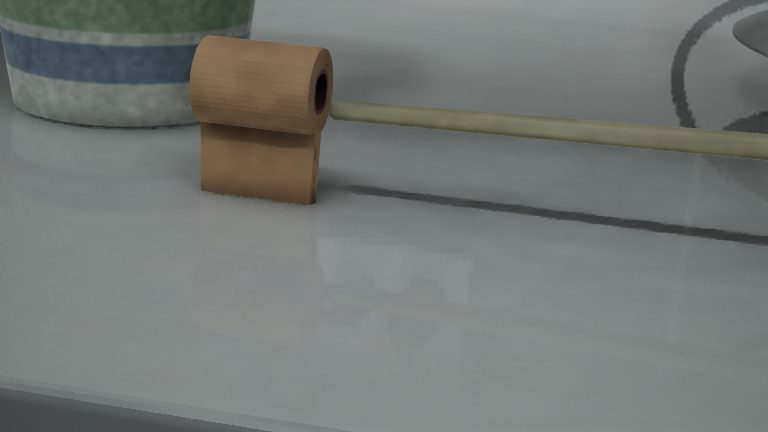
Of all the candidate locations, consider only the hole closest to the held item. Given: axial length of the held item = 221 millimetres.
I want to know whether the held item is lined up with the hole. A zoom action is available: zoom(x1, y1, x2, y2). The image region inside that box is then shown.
zoom(290, 20, 480, 210)
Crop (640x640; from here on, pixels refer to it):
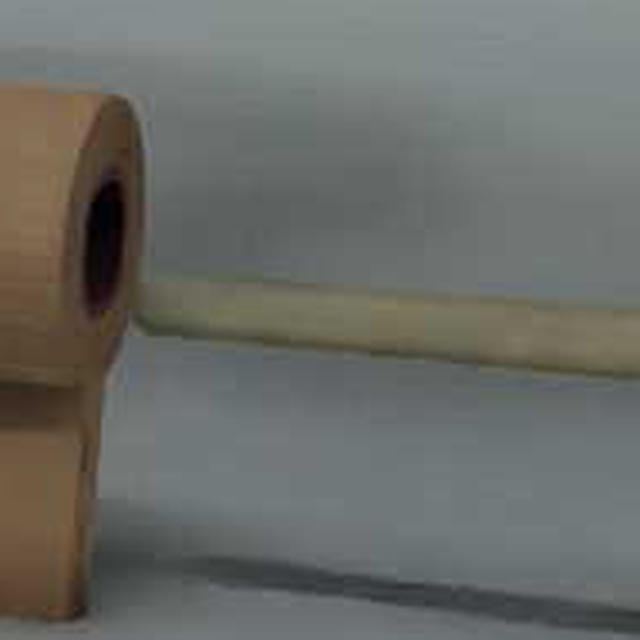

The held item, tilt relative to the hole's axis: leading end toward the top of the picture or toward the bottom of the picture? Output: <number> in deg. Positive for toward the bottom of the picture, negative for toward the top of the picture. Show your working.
Leading end at (140, 302)
20 mm back along its center line: (477, 331)
If it were straight, that would be at (477, 341)
The difference has a component of 10.3 px toward the top of the picture
At about 17.61 px/mm, that's 10.3 / 17.61 = 0.6 mm
Its rear end leans asin(0.6 / 20) = 2° that way, so its leading end points toward the bottom of the picture
Answer: 2

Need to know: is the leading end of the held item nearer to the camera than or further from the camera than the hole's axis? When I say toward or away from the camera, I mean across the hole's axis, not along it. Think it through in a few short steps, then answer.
Leading end at (140, 302), hole at (104, 242)
Gap along the axis ≈ 2.2 mm
Pushed straight in, it lands at (104, 297)
Its miss has a component of 6.0 px further from the camera
Scale that way ≈ 4.71 px/mm
Offset = 6.0 / 4.71 = 1.3 mm
Answer: further

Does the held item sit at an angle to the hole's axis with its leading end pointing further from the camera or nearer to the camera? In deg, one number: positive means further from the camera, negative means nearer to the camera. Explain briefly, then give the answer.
Leading end at (140, 302)
20 mm back along its center line: (477, 331)
If it were straight, that would be at (477, 341)
The difference has a component of 0.4 px nearer to the camera
At about 3.02 px/mm, that's 0.4 / 3.02 = 0.1 mm
Its rear end leans asin(0.1 / 20) = 0° that way
Answer: 0

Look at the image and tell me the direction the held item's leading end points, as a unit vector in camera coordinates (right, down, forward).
[-0.97, -0.10, 0.21]

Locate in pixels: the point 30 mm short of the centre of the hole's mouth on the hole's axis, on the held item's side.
(616, 300)

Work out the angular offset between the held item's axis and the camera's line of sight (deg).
74

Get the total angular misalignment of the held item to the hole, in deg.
2
